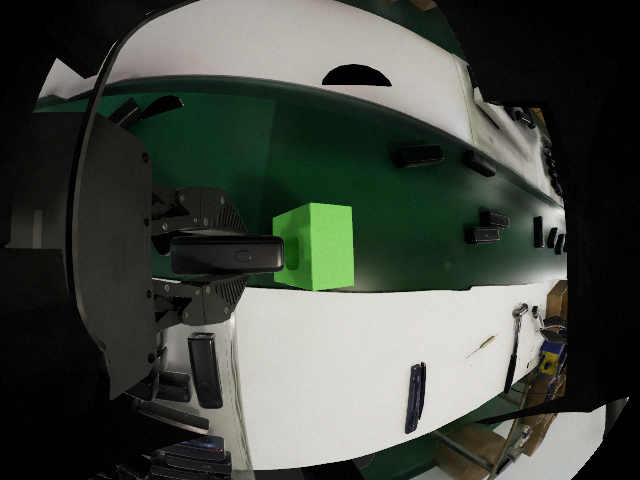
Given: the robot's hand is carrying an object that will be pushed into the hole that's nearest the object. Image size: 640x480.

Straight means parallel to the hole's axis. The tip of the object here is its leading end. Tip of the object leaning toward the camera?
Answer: Yes

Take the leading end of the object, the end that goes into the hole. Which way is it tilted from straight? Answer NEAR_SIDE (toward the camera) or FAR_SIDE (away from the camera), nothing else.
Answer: NEAR_SIDE

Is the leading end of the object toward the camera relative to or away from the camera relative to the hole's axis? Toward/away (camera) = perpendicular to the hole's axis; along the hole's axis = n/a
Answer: toward

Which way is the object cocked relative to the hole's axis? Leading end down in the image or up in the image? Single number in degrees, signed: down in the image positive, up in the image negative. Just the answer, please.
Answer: 0
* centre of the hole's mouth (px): [291, 252]
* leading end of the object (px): [281, 252]
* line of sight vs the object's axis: 76 degrees
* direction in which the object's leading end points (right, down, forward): [0.92, -0.01, 0.39]
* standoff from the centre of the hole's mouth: 0.0167 m
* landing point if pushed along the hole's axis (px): [298, 252]
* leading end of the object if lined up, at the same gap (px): [275, 253]
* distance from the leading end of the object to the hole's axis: 0.0152 m
